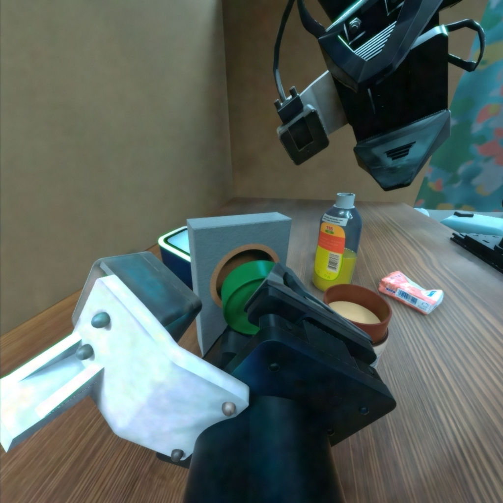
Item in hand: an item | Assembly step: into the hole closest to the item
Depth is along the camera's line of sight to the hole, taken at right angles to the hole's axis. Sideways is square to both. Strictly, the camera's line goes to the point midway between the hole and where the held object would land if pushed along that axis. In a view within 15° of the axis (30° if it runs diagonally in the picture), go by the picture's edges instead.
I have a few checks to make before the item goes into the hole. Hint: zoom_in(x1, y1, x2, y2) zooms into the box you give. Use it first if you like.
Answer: zoom_in(180, 220, 300, 340)
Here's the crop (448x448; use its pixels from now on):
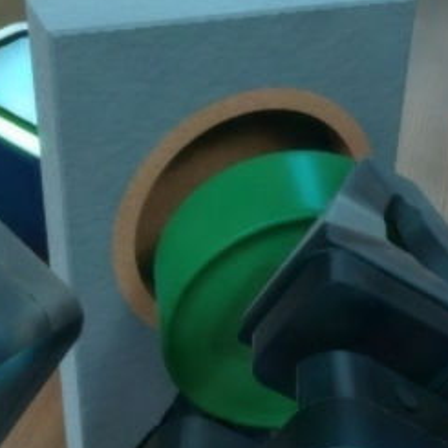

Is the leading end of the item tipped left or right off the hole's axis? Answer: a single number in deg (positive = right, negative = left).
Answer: 15.3
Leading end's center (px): [286, 262]
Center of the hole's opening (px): [253, 222]
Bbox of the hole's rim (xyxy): [134, 108, 358, 325]
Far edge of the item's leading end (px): [344, 336]
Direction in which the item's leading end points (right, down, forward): [-0.17, -0.48, 0.86]
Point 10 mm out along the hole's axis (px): [269, 241]
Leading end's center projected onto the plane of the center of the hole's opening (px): [253, 223]
